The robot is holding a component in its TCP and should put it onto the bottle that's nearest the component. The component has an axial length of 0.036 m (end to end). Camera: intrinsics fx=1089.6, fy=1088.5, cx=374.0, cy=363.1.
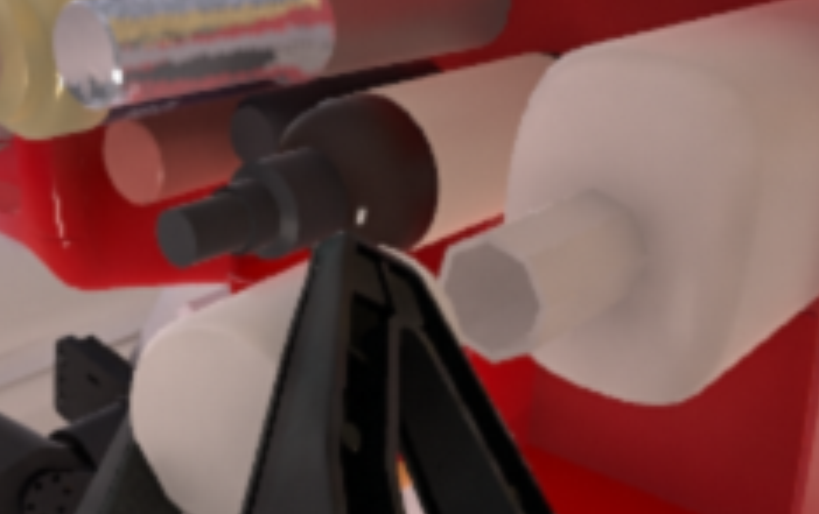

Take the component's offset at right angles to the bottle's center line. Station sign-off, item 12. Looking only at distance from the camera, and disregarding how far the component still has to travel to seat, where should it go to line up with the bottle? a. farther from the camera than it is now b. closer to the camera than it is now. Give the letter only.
a

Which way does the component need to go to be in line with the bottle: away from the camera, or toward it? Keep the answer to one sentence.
It needs to go away from the camera.

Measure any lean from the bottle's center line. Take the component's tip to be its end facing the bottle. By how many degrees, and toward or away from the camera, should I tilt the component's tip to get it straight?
13 degrees, toward the camera.

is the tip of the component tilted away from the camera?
yes

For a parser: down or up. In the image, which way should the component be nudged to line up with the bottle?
down
